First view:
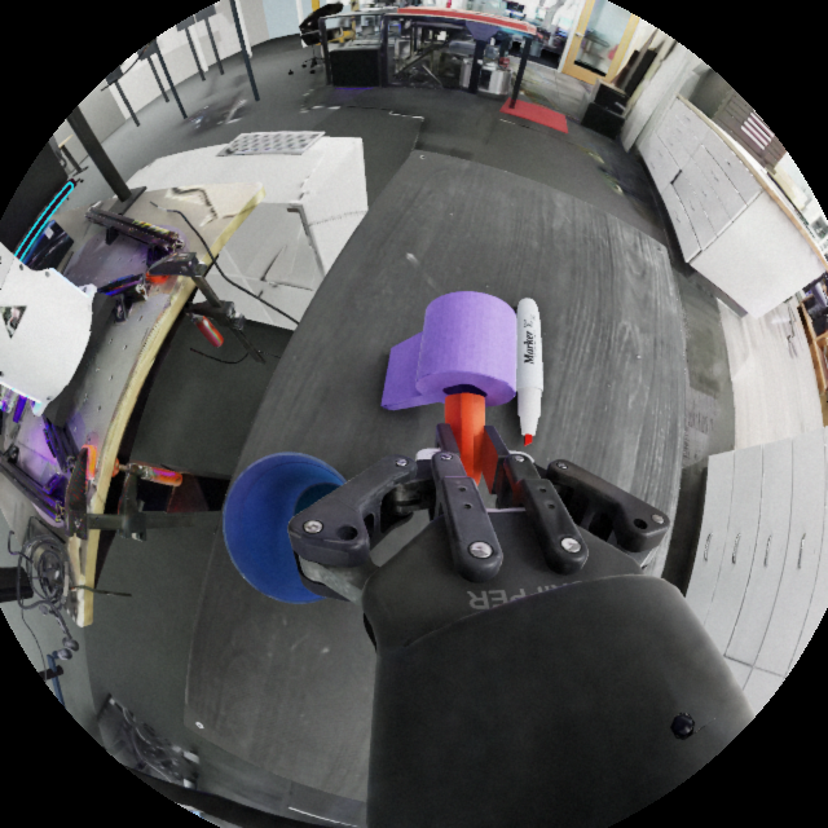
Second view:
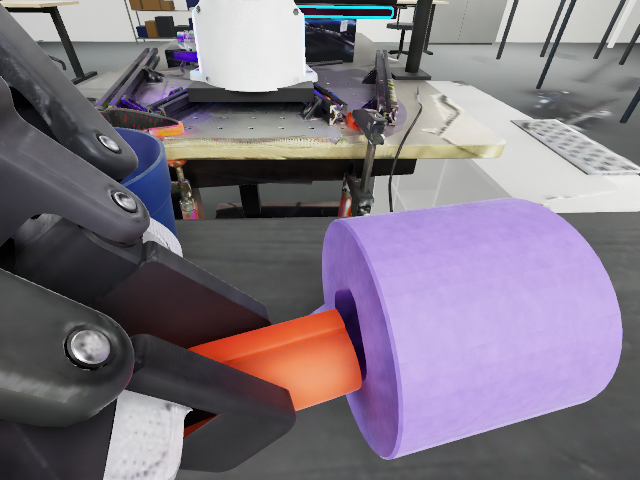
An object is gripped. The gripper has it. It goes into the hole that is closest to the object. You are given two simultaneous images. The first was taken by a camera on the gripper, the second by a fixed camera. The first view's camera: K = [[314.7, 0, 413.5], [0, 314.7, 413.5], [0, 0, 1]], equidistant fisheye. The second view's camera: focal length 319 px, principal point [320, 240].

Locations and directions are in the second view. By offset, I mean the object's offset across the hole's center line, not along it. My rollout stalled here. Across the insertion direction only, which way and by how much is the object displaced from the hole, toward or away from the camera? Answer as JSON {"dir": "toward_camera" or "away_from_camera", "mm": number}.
{"dir": "away_from_camera", "mm": 3.4}
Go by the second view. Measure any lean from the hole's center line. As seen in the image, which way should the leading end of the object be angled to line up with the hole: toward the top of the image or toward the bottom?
bottom
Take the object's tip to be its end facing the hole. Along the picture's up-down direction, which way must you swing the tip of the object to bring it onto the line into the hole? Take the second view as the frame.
Downward
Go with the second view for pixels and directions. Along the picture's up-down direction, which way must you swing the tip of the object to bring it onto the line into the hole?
Downward
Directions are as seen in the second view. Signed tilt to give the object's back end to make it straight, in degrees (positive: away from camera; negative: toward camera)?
+4°
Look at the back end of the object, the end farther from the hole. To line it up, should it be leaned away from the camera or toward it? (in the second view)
Away
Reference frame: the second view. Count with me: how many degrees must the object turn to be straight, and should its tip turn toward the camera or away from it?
4 degrees, toward the camera.
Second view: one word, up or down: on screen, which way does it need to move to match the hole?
up
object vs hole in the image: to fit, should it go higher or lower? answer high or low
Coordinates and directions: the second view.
high
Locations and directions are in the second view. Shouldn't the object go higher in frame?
Yes
